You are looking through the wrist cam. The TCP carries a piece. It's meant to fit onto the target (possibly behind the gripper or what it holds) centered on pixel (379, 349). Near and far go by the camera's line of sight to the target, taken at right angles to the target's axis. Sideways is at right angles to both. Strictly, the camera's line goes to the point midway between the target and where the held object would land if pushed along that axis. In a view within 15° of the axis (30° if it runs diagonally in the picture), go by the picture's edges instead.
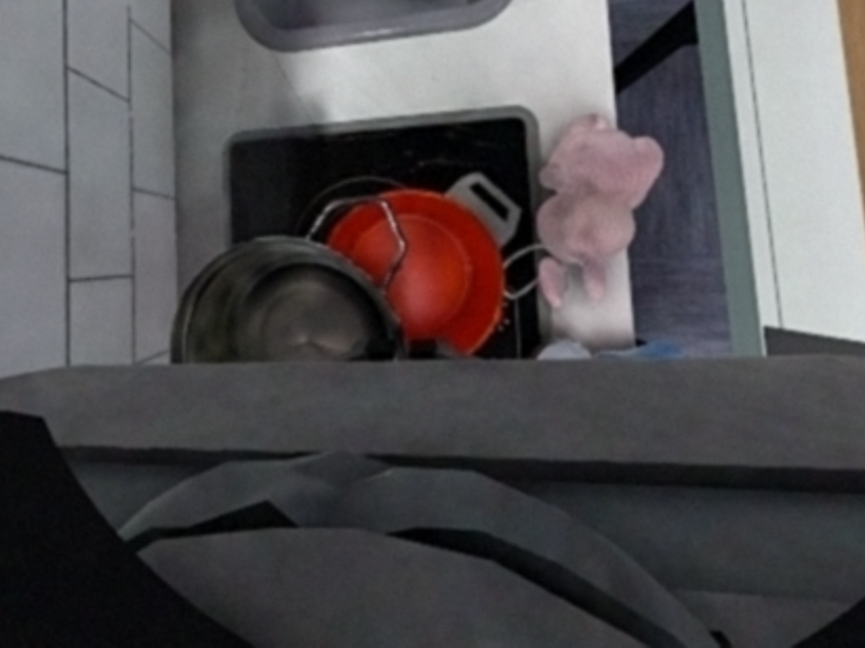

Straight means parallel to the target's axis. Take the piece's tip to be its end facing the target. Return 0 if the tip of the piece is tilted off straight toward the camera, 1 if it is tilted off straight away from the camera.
0

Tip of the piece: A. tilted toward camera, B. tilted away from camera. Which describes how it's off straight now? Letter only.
A

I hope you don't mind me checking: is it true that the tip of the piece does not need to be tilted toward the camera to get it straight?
Yes

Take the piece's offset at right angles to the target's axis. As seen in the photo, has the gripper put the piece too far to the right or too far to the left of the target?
It has put it too far to the left.

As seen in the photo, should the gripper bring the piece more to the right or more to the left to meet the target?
It should bring it more to the right.
